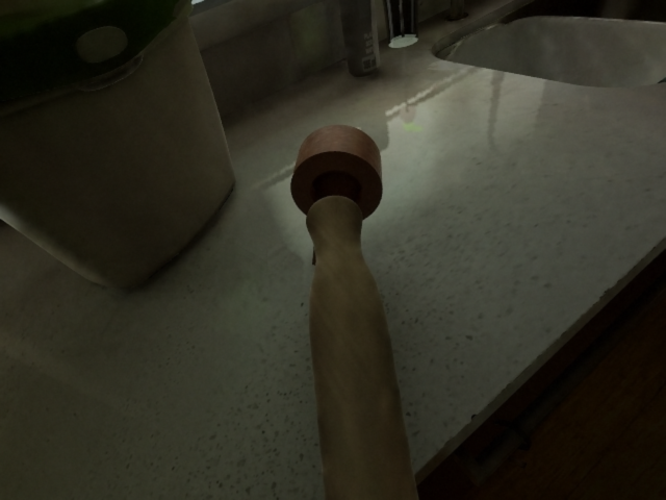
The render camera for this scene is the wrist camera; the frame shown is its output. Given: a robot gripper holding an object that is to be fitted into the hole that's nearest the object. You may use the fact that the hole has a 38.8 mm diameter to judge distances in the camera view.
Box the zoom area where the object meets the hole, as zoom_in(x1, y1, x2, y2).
zoom_in(180, 90, 480, 390)
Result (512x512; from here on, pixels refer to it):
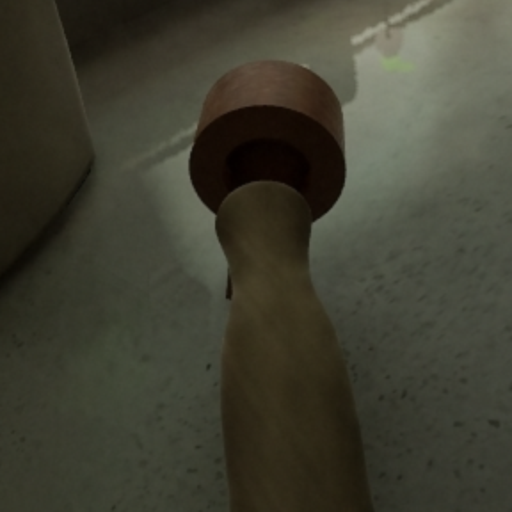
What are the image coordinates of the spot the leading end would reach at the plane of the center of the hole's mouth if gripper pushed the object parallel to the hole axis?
[266, 171]
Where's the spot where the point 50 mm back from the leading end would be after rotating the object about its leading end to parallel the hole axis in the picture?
[252, 311]
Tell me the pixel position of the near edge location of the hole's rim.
[270, 138]
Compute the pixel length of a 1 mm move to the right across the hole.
2.3
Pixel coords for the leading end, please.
[262, 214]
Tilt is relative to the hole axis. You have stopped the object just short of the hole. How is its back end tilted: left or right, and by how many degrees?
Right, 8°
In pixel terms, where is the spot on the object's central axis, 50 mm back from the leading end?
[274, 308]
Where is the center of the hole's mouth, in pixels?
[266, 176]
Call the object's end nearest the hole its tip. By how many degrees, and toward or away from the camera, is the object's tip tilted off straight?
3 degrees, away from the camera.
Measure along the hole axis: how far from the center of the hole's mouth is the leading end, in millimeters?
28 mm
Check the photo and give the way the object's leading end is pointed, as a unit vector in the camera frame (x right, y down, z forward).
[-0.08, -0.71, 0.70]
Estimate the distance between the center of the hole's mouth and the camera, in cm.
25.2 cm
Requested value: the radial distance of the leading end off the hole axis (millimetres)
2 mm
